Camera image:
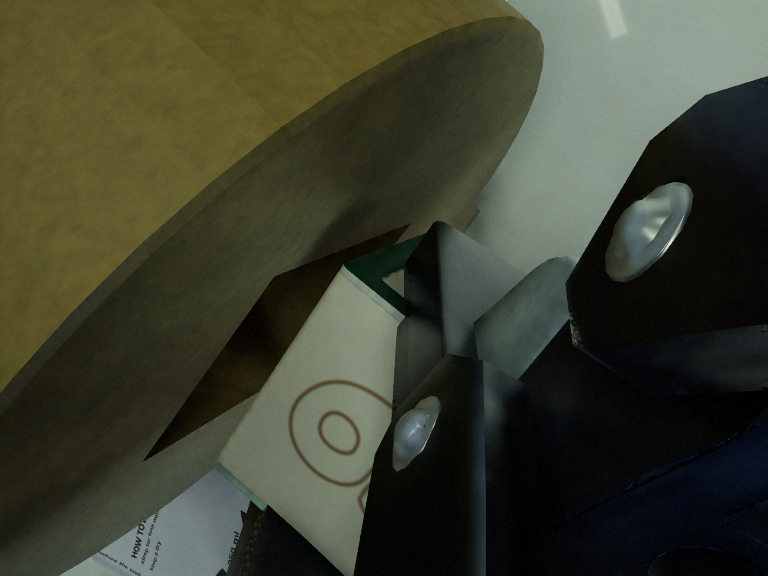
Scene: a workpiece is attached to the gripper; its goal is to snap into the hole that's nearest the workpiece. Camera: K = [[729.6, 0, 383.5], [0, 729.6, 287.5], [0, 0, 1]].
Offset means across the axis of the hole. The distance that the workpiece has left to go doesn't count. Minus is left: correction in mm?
-3.9 mm

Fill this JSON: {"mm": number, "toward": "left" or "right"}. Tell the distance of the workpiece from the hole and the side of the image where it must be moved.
{"mm": 3.9, "toward": "left"}

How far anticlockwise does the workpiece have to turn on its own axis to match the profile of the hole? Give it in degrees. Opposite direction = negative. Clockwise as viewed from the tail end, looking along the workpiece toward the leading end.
6.5

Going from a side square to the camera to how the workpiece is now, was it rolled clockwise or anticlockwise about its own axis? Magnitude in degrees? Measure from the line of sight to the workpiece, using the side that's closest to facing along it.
27.2 degrees anticlockwise

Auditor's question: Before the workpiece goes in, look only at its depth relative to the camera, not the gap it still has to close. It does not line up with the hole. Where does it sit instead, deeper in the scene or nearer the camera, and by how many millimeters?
Nearer the camera, 3.3 mm

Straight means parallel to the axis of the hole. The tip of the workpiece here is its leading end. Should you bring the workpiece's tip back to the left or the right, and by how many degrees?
The right, 6.0°

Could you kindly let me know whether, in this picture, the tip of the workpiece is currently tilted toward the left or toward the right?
The tip is tilted toward the left.

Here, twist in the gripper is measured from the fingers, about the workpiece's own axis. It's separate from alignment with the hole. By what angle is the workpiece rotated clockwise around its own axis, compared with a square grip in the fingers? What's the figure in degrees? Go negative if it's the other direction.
1.4

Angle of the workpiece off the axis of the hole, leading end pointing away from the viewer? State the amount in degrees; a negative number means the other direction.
1.2

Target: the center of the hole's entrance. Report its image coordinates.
[285, 334]

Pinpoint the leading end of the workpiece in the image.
[329, 337]

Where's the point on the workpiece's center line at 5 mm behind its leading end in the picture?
[359, 361]

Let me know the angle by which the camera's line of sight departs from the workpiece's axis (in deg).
79.0

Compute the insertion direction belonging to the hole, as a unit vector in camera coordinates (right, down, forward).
[-0.70, -0.70, 0.17]

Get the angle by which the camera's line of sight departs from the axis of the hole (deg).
77.5

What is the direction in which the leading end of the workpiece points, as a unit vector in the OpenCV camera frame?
[-0.77, -0.62, 0.18]

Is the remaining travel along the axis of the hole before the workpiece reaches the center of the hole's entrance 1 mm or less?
no

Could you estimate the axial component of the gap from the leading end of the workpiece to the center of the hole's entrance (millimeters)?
4.9

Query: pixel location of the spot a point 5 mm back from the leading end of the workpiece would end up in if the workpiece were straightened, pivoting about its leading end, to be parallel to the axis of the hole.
[356, 364]

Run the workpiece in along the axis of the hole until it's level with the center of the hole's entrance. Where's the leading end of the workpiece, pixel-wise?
[303, 310]
